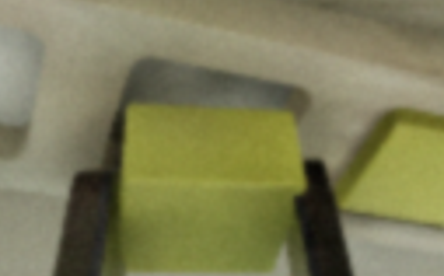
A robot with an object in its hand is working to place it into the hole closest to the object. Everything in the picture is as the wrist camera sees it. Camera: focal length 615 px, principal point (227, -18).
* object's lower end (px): (202, 154)
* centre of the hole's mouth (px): (201, 135)
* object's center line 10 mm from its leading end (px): (204, 200)
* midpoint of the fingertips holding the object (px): (203, 190)
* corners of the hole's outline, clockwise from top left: (134, 53), (318, 90), (255, 201), (96, 175)
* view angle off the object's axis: 55°
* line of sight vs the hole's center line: 50°
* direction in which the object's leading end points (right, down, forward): [-0.06, -0.63, 0.78]
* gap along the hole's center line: 3 mm
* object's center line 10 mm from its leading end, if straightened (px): (202, 198)
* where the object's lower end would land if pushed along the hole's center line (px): (202, 141)
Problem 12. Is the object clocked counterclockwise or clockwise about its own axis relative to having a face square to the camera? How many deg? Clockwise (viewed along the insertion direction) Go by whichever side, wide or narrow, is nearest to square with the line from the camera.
clockwise, 8°
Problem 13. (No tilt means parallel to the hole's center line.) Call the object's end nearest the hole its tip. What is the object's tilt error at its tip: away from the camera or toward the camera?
The tip is off by 3° toward the camera.
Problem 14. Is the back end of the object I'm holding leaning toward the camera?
No.
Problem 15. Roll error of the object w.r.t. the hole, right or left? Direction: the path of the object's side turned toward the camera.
left
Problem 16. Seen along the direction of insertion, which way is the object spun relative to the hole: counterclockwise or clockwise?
It's spun counterclockwise.
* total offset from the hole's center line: 2 mm
